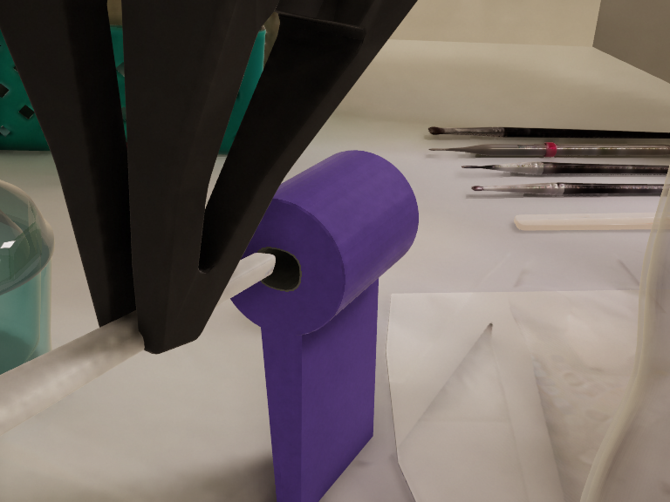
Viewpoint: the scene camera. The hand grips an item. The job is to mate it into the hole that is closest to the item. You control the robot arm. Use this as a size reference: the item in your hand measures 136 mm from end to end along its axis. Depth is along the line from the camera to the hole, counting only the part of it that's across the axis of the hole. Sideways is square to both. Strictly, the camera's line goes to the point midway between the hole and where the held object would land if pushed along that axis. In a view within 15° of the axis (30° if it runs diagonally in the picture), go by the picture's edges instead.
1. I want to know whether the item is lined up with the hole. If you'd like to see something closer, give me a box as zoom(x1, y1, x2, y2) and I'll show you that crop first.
zoom(210, 160, 370, 320)
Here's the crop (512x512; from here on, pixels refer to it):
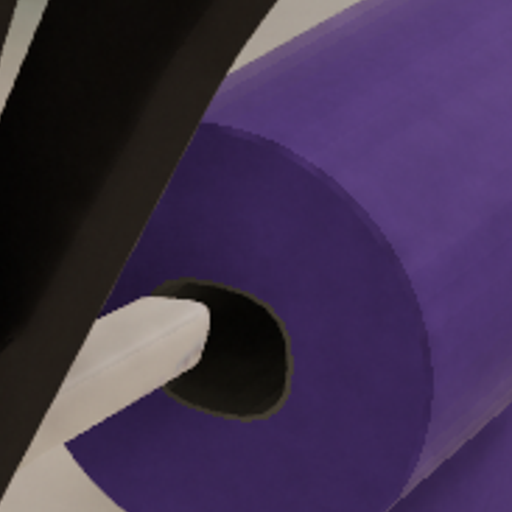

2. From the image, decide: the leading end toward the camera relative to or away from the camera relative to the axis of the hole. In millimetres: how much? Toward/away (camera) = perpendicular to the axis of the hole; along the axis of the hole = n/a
toward, 6.9 mm

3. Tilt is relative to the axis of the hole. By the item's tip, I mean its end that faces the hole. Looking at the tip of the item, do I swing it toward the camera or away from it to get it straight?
Toward

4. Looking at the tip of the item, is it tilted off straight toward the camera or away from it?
Away

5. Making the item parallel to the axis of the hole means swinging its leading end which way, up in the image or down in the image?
up

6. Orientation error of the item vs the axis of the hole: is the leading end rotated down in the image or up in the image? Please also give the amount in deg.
down, 3.3°

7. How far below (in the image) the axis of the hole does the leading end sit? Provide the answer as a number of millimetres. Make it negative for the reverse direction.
-2.6

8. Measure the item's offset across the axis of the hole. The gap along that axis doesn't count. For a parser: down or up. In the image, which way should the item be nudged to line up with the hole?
down
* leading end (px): (193, 318)
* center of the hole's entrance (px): (216, 349)
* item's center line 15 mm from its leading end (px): (78, 380)
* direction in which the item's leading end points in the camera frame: [0.42, -0.25, 0.87]

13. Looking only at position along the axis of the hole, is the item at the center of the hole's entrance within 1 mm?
no
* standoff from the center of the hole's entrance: 9.7 mm
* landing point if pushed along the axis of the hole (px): (261, 272)
